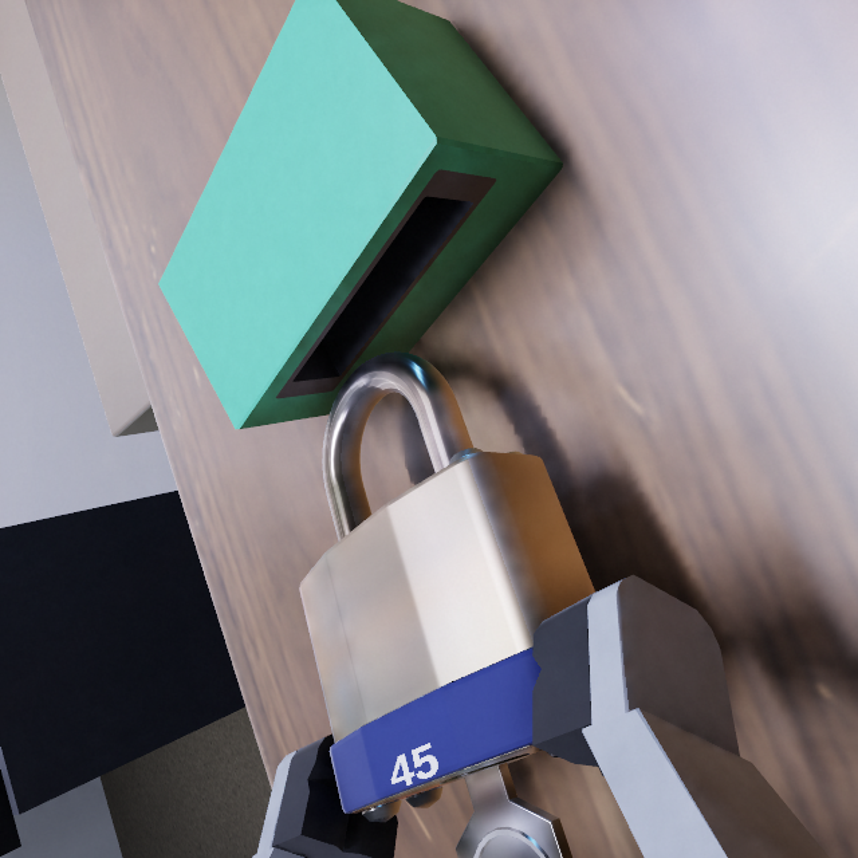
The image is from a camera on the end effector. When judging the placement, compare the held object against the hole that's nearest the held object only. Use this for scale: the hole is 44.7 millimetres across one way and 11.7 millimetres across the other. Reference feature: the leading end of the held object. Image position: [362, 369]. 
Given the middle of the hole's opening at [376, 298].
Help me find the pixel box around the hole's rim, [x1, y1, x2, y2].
[291, 196, 474, 382]

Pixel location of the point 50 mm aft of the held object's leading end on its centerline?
[441, 626]

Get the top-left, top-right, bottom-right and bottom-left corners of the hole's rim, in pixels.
[425, 196], [474, 202], [339, 376], [291, 382]

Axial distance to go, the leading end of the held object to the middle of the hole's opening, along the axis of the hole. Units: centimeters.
0.3 cm

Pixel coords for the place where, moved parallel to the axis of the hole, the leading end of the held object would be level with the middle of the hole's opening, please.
[355, 357]

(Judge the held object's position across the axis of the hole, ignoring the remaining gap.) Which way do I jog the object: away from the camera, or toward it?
toward

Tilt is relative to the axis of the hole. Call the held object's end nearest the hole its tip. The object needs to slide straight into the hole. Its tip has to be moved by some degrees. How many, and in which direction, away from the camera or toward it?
8 degrees, toward the camera.

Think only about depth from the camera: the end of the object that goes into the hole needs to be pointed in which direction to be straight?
Toward the camera

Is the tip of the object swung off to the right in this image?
Yes.

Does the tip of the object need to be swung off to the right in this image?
No.
